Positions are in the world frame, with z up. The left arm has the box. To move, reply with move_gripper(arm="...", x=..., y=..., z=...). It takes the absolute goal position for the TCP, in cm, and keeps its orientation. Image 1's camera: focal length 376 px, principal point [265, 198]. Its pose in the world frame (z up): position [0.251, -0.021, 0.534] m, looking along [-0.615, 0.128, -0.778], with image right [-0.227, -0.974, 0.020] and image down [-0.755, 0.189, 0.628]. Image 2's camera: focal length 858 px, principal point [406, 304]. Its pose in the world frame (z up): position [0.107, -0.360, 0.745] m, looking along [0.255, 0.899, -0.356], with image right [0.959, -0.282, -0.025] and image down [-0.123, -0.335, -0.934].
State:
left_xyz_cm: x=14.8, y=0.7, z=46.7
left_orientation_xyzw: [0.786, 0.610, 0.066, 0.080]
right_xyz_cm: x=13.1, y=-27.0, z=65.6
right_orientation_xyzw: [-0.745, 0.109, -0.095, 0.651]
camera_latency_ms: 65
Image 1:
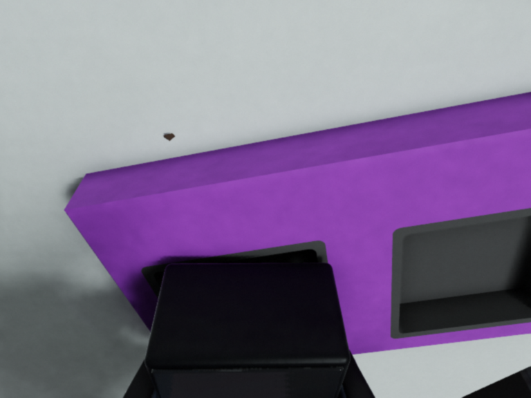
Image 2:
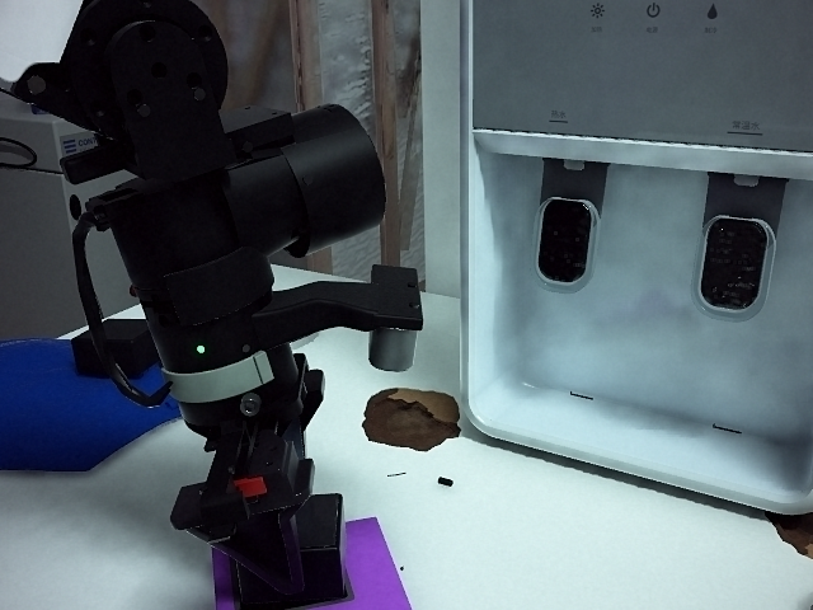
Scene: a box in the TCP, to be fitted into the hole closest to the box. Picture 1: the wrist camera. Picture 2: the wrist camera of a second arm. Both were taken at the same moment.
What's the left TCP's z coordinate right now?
46.7

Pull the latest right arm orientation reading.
[-0.745, 0.109, -0.095, 0.651]

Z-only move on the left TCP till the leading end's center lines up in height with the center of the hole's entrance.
move_gripper(arm="left", x=14.8, y=0.7, z=46.5)
